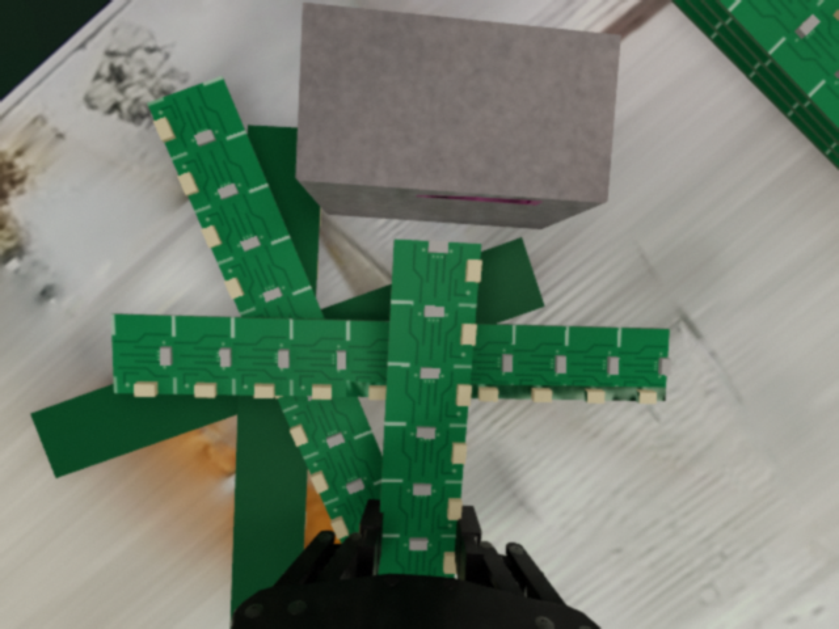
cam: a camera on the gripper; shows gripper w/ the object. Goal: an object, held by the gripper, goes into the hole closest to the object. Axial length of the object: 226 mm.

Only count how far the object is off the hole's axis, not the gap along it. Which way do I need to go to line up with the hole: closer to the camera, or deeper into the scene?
Closer to the camera.

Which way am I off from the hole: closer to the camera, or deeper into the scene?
Deeper into the scene.

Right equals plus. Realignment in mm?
12.4 mm

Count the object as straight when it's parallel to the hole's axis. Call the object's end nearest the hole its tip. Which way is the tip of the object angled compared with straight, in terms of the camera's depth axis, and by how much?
Toward the camera, 4°

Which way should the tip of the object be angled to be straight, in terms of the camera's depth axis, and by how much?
Away from the camera, 4°

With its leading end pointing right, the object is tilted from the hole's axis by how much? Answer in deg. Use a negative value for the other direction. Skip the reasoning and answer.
0
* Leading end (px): (438, 240)
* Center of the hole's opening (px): (478, 198)
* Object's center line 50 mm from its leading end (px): (429, 380)
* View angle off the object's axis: 87 deg
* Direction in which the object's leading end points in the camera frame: [0.06, -0.99, -0.13]
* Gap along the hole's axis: 11.5 mm
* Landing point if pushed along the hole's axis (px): (440, 207)
